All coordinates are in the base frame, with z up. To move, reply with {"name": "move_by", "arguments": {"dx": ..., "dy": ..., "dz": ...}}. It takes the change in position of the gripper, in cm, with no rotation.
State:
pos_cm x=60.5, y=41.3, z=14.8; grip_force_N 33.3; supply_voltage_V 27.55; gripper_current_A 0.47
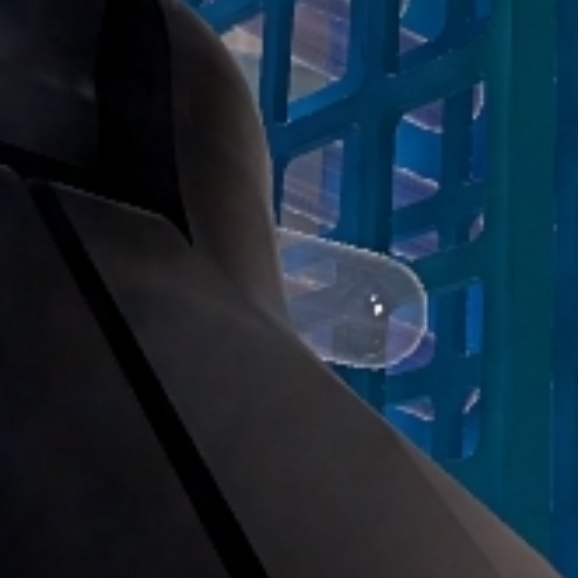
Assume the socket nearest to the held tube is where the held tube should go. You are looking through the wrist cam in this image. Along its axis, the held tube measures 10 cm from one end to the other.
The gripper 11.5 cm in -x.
{"name": "move_by", "arguments": {"dx": -11.5, "dy": 0.0, "dz": 0.0}}

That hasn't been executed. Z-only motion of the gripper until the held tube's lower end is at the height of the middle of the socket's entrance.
{"name": "move_by", "arguments": {"dx": 0.0, "dy": 0.0, "dz": -0.2}}
